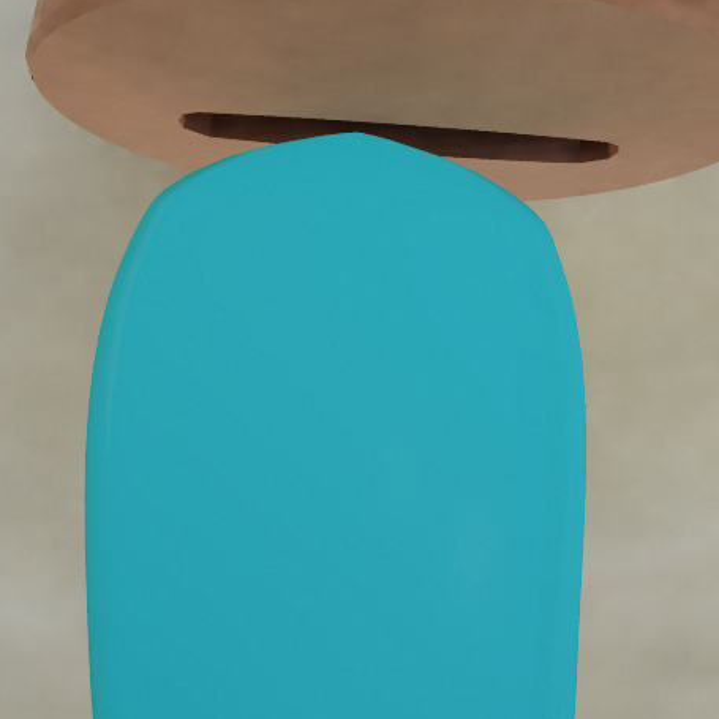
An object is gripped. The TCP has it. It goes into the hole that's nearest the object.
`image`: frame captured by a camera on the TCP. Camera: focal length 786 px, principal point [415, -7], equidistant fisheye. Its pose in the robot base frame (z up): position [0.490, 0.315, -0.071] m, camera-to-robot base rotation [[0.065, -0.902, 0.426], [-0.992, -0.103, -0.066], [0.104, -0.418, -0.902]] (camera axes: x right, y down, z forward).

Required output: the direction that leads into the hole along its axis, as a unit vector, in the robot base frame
[1.00, 0.02, 0.00]
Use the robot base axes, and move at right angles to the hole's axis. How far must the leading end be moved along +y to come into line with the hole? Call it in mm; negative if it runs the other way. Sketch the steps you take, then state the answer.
Move right ≈ 3.1 mm, along [0.02, -1.00, 0.05]
Move to the far side ≈ 0.3 mm, along [0.00, -0.05, -1.00]
y: 3.1 × -1.0 + 0.3 × -0.05 = -3.1 mm
=> -3.1
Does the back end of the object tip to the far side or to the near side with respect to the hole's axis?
near side
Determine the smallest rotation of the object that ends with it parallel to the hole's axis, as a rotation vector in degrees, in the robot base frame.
[0, -16, -1]
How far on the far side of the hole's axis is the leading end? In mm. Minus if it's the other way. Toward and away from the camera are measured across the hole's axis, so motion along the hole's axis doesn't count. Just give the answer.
-0.3
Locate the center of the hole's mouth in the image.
[403, 140]
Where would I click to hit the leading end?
[352, 149]
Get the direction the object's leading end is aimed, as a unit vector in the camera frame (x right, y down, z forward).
[-0.01, -0.76, 0.65]
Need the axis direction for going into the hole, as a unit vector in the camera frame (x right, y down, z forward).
[0.04, -0.90, 0.42]
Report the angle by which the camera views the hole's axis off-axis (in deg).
76°
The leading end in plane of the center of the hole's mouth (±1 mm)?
yes
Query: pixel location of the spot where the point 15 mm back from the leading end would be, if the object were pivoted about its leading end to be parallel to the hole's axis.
[337, 402]
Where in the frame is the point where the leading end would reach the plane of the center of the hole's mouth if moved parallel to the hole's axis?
[353, 135]
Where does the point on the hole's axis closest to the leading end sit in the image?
[403, 153]
